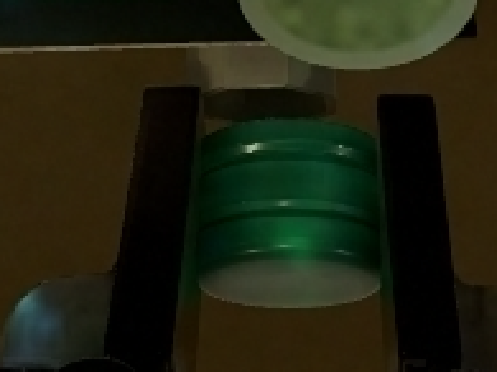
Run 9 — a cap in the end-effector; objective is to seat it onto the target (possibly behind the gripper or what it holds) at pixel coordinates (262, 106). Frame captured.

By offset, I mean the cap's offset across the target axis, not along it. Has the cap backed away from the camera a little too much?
Yes
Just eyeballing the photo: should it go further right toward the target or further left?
It should go further left.
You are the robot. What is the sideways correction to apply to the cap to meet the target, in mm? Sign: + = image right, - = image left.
-3.4 mm
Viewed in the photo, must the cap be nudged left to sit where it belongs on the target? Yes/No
Yes
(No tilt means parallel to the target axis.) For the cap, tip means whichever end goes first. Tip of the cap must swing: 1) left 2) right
1
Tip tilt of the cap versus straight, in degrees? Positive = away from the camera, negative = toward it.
+7°
